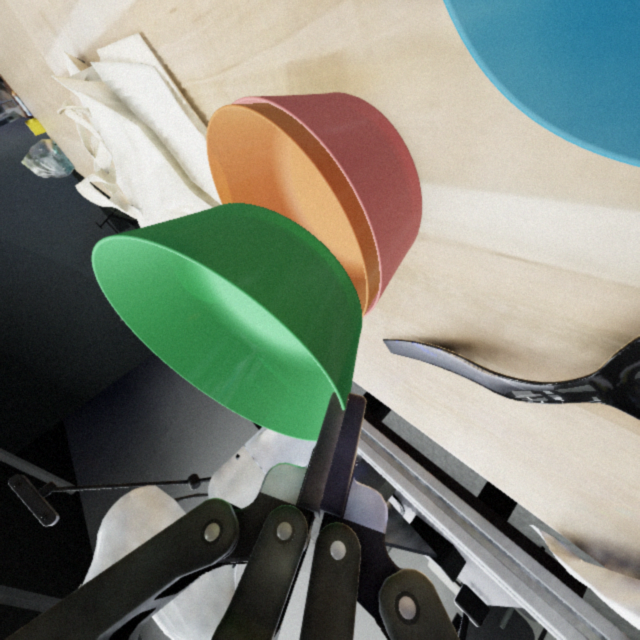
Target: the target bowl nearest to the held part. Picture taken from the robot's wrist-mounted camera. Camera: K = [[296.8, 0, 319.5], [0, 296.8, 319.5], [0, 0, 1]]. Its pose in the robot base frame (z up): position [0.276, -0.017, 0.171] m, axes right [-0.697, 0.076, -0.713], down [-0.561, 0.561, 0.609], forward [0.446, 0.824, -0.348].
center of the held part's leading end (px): (276, 292)
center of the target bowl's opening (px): (281, 238)
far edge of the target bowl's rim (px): (256, 262)
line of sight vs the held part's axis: 56 degrees
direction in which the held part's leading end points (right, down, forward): [0.45, -0.68, 0.58]
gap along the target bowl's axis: 20 mm
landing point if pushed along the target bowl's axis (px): (304, 270)
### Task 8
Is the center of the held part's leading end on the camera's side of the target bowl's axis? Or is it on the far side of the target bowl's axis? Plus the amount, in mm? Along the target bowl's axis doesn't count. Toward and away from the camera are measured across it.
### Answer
0 mm
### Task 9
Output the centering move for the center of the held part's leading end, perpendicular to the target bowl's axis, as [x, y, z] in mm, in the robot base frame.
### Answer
[15.5, -13.8, 0.0]
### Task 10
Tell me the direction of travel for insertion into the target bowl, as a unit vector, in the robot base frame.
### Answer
[0.00, 0.00, -1.00]
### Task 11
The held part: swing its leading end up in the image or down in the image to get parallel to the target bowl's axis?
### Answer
down
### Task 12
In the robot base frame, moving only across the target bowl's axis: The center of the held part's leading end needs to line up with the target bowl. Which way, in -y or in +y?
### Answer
-y
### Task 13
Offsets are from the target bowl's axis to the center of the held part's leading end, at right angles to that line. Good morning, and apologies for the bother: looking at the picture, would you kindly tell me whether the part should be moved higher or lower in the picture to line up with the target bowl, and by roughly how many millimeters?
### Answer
Higher, by 21 mm
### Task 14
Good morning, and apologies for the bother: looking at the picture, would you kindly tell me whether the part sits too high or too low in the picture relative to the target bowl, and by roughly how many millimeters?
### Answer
Too low, by 21 mm
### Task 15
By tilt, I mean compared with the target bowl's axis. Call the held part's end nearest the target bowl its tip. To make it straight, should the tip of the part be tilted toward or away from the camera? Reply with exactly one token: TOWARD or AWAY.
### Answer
TOWARD
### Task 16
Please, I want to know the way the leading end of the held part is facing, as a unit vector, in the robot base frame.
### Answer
[0.32, 0.13, -0.94]
